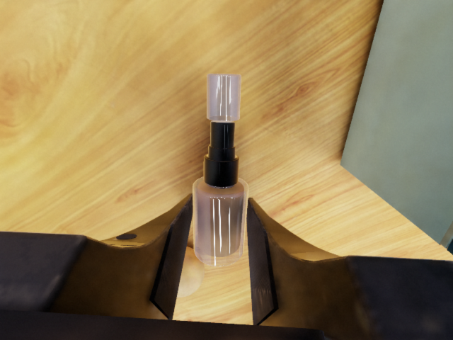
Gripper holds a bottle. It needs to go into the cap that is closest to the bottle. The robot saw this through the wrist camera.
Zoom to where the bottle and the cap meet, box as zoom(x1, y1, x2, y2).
zoom(180, 100, 290, 210)
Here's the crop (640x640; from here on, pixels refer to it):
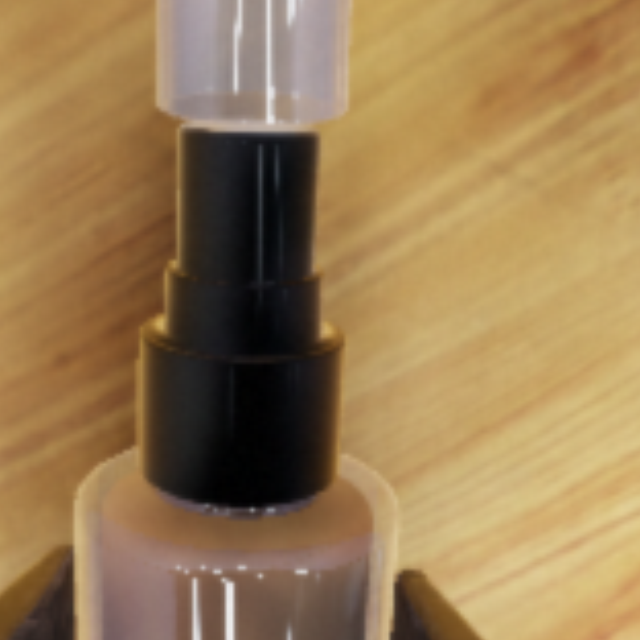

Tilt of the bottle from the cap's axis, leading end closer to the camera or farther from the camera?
Farther

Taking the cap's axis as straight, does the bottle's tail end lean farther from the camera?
No

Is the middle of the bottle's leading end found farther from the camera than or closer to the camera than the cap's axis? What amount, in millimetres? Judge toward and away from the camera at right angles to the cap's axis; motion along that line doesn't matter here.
Unclear from this view: probably between 5 mm closer and 5 mm farther. I'd look again from closer, or from another side.
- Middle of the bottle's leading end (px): (249, 125)
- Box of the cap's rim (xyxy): [167, 92, 338, 124]
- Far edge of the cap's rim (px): (252, 92)
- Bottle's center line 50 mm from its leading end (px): (235, 567)
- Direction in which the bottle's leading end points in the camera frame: [0.04, -0.94, -0.33]
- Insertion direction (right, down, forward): [0.03, -0.91, -0.41]
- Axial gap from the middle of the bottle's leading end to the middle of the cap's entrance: 1 mm
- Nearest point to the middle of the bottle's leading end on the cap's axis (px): (252, 121)
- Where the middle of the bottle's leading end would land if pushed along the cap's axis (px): (250, 111)
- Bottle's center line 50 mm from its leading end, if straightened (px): (242, 548)
